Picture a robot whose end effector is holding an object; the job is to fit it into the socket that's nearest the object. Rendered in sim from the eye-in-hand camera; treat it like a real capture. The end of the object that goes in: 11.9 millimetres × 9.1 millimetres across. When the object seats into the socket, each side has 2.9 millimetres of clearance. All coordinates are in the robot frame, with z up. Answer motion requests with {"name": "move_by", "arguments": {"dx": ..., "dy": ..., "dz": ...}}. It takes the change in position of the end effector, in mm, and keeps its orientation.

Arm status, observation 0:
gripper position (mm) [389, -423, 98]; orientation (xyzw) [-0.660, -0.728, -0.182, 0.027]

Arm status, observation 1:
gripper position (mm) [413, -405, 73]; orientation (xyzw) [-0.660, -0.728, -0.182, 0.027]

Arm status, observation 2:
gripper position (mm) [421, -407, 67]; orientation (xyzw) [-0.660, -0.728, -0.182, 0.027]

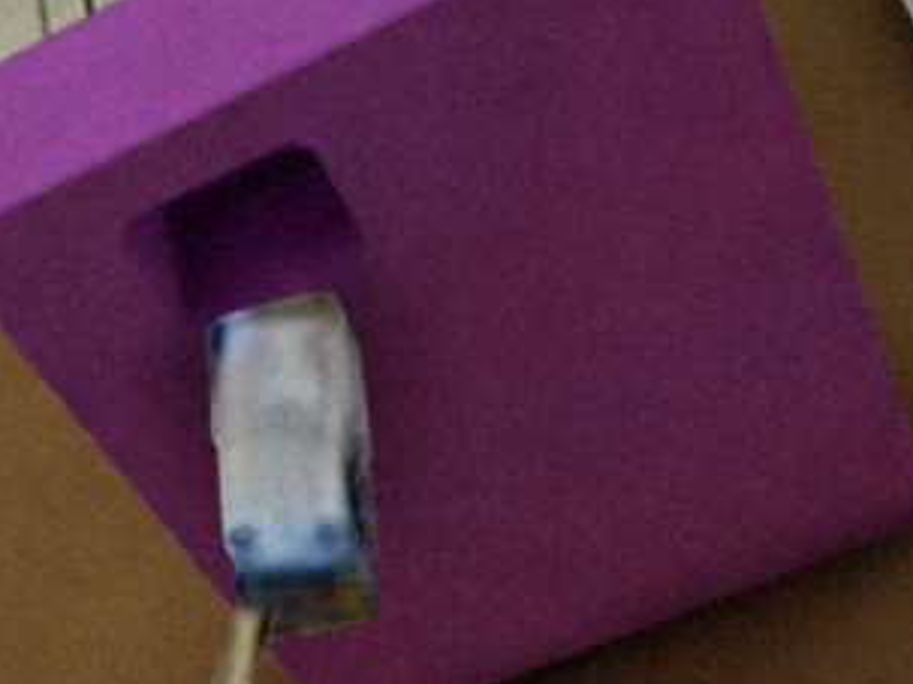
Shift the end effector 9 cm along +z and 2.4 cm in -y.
{"name": "move_by", "arguments": {"dx": 0, "dy": -24, "dz": 90}}

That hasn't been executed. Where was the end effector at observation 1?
[413, -405, 73]
